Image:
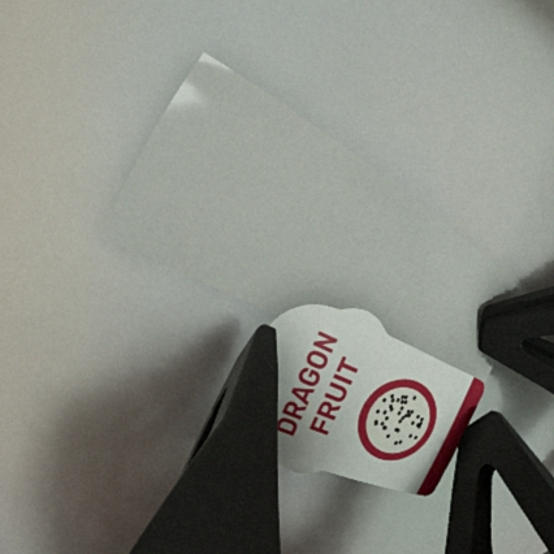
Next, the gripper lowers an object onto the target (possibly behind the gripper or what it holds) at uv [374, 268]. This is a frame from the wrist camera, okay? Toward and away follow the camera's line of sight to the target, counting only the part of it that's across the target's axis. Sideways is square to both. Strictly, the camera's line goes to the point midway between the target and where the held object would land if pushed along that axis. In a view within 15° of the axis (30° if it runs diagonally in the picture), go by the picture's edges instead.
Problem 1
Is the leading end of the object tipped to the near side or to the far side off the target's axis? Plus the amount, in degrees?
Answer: Far side, 15°
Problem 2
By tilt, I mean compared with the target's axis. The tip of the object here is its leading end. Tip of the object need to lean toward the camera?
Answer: Yes
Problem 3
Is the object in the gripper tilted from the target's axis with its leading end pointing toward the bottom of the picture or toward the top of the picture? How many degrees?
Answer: Down, 4°
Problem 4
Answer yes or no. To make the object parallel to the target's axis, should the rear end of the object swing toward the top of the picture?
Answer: No
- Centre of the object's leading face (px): x=366, y=408
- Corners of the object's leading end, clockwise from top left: x=284, y=284, x=487, y=383, x=430, y=498, x=219, y=433
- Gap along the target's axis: 20.0 mm
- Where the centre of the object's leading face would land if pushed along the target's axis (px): x=332, y=375
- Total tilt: 16°
